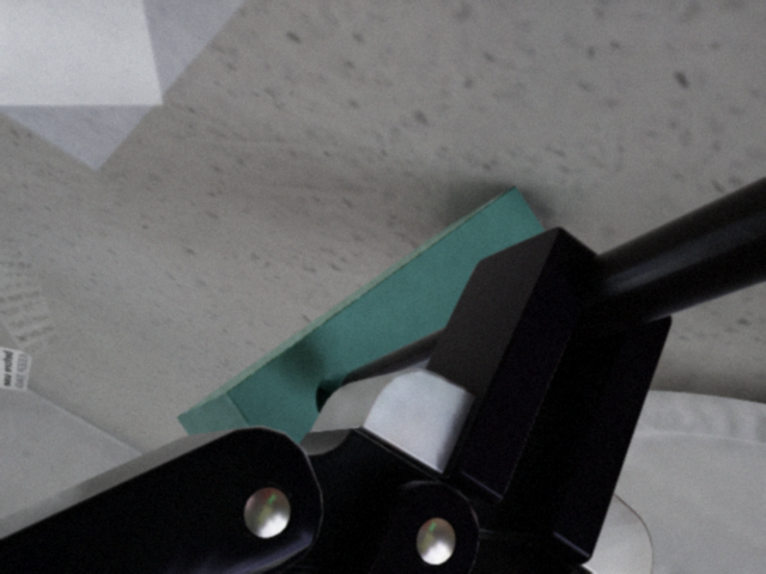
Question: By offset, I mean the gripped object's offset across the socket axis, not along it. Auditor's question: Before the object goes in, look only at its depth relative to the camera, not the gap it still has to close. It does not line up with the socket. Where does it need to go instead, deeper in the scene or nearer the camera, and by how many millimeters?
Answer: Deeper in the scene, 2 mm
